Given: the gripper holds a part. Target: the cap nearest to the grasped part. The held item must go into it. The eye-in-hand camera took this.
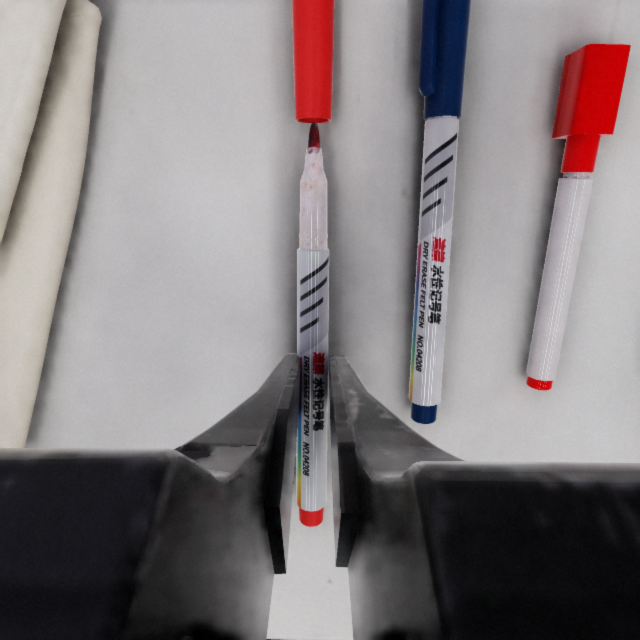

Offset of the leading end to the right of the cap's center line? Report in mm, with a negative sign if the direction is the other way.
+0.2
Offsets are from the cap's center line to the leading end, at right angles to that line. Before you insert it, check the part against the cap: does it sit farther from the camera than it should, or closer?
Closer
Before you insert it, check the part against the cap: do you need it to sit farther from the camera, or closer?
Farther
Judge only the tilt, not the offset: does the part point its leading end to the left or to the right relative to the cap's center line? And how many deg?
Right, 1°
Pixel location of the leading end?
(314, 122)
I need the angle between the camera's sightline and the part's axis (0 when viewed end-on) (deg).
81°
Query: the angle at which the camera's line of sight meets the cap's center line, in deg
82°
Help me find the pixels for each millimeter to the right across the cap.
3.3
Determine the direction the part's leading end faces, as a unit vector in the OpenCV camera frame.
[0.01, -0.96, -0.26]
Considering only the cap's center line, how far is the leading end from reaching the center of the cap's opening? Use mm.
1.2 mm
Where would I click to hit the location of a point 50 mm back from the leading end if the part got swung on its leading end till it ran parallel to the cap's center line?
(314, 291)
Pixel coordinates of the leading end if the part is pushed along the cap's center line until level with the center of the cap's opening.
(314, 118)
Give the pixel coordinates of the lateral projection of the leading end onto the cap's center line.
(313, 124)
